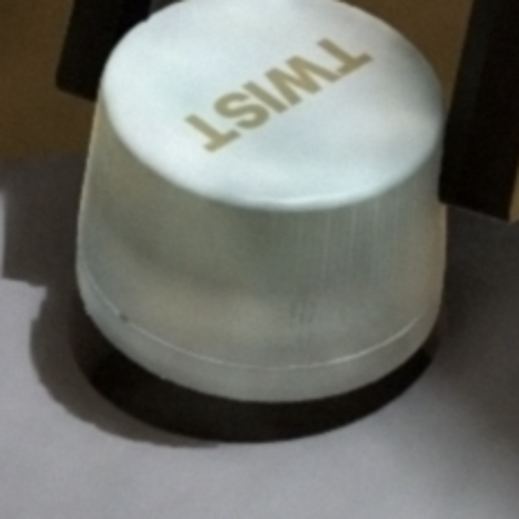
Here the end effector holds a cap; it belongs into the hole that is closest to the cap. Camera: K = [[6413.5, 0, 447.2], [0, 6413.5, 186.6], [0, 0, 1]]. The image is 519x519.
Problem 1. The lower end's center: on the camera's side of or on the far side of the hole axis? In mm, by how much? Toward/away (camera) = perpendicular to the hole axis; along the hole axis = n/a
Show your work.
Lower end at (259, 277), hole at (256, 316)
Gap along the axis ≈ 4.0 mm
Pushed straight in, it lands at (261, 310)
Its miss has a component of 5.2 px away from the camera
Scale that way ≈ 7.56 px/mm
Offset = 5.2 / 7.56 = 0.7 mm
Final answer: far side, 0.7 mm
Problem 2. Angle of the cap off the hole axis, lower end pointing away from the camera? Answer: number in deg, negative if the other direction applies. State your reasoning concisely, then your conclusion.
Lower end at (259, 277)
20 mm back along its center line: (276, 106)
If it were straight, that would be at (247, 103)
The difference has a component of 3.8 px towards the camera
At about 7.49 px/mm, that's 3.8 / 7.49 = 0.5 mm
Its top leans asin(0.5 / 20) = 1° that way, so its lower end points away from the camera
Final answer: +1
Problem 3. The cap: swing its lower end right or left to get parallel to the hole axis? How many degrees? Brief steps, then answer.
Lower end at (259, 277)
20 mm back along its center line: (276, 106)
If it were straight, that would be at (247, 103)
The difference has a component of 28.5 px right
At about 11.65 px/mm, that's 28.5 / 11.65 = 2.4 mm
Its top leans asin(2.4 / 20) = 7° that way, so its lower end points left
Final answer: right, 7 degrees
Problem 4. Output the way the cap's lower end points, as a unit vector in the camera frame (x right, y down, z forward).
[-0.09, 0.74, 0.66]
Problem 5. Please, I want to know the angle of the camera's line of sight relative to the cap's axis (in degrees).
47 degrees
